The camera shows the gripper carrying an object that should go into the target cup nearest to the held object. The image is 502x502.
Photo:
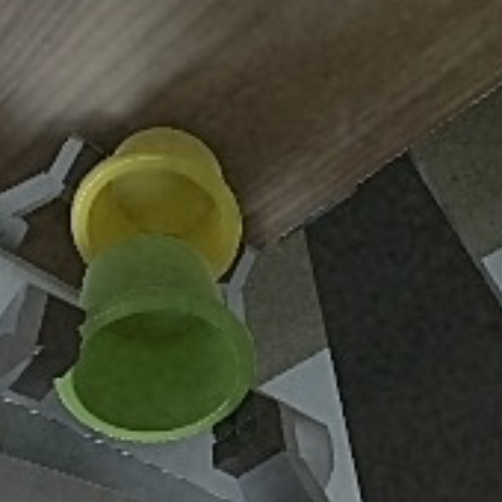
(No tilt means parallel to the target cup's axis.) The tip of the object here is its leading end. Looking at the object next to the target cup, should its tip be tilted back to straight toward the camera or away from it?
Its tip should be tilted back toward the camera.
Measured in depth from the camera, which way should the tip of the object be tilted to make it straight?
Toward the camera
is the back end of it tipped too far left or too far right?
right
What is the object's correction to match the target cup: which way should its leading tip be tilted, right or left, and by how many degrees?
Right, 9 degrees
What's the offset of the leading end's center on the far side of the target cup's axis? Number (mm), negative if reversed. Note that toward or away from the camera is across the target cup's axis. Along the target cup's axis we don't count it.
7
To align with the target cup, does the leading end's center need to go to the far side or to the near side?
near side
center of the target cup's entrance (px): (155, 233)
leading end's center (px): (149, 290)
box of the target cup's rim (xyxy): [86, 168, 224, 289]
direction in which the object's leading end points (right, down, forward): [-0.10, -0.61, 0.78]
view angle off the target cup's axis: 31 degrees
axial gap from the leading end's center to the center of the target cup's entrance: 21 mm
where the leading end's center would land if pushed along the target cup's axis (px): (156, 252)
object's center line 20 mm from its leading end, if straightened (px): (141, 333)
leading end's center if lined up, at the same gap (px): (148, 270)
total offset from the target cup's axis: 7 mm
